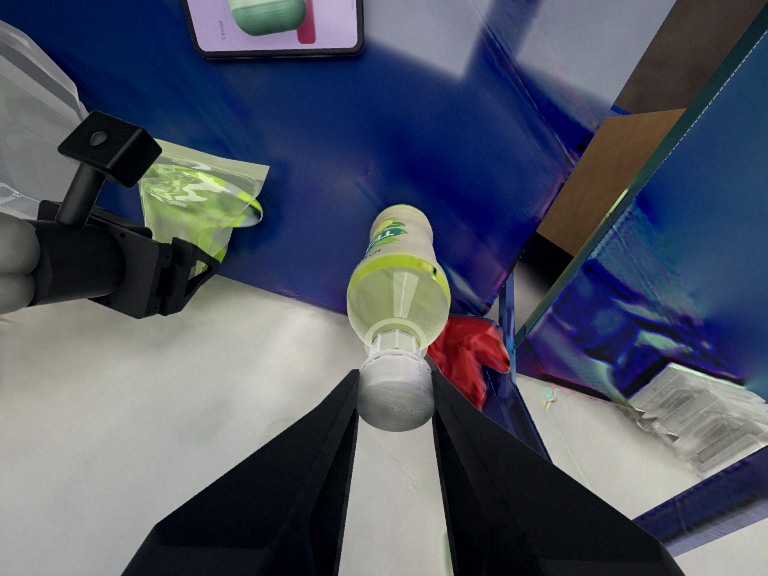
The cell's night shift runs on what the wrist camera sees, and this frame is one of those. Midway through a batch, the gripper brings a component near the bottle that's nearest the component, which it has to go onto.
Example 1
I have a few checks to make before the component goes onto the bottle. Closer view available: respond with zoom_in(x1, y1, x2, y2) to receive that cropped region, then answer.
zoom_in(350, 310, 460, 420)
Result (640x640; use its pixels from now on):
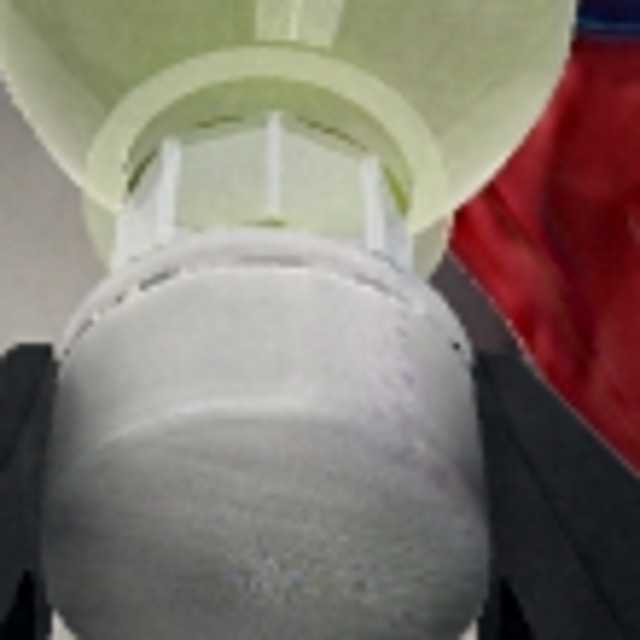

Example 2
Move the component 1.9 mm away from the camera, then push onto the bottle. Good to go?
Yes. It's already straight, so go ahead.

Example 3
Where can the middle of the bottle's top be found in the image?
(262, 326)

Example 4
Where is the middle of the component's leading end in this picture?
(264, 387)

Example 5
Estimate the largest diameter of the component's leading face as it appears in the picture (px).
419 px

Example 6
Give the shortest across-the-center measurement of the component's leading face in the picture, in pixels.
302 px

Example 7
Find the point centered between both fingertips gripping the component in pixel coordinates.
(263, 416)

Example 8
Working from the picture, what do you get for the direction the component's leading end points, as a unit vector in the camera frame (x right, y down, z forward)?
[0.05, -0.48, 0.88]

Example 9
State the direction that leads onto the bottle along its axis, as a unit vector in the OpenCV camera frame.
[0.05, -0.47, 0.88]

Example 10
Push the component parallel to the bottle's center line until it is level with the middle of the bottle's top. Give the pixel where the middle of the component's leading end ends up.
(266, 308)

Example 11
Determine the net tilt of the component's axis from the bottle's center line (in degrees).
1°
